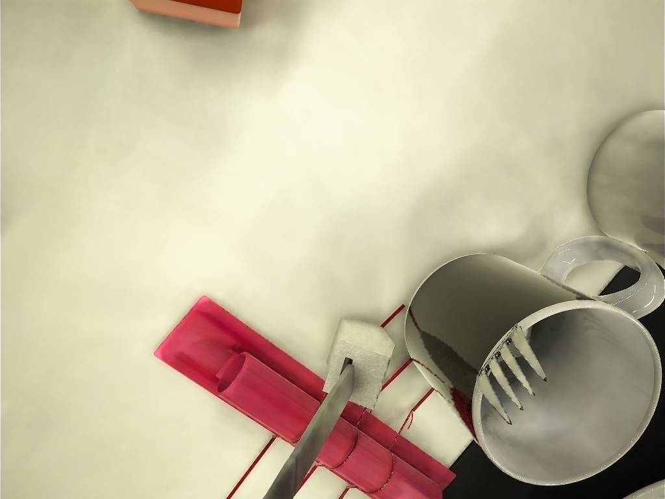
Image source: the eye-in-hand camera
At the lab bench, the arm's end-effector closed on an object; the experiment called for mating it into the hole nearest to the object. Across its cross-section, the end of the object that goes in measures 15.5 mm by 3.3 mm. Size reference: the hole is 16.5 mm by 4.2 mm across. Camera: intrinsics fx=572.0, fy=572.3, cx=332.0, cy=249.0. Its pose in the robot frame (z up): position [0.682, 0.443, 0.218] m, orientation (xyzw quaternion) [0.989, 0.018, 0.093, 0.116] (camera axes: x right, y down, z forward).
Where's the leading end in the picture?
(351, 377)
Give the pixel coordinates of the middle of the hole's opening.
(344, 373)
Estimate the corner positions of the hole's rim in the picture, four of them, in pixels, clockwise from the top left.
(345, 356), (353, 359), (343, 389), (336, 386)
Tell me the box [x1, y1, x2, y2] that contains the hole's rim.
[336, 356, 353, 389]
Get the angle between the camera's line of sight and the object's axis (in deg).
19
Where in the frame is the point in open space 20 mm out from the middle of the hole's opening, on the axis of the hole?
(336, 385)
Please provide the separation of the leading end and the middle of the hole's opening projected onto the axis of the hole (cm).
0.0
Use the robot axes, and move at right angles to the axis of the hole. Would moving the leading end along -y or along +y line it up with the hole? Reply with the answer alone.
+y
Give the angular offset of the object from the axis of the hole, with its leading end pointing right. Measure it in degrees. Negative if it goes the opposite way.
-1
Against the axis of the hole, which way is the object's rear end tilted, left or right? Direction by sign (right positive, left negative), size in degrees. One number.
1
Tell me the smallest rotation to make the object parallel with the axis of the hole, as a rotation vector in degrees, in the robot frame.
[0, -1, 0]
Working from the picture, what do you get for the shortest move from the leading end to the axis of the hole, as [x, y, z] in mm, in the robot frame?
[-3.3, 1.3, -1.6]
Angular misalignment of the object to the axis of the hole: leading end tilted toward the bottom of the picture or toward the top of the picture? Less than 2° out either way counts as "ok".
ok
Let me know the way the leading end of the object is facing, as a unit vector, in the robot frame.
[0.38, -0.15, -0.91]
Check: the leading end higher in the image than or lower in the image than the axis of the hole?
lower
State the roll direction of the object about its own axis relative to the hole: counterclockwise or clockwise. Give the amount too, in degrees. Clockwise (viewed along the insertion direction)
14° counterclockwise
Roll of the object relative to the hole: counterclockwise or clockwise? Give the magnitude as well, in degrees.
14° counterclockwise
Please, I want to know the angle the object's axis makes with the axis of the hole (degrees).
1
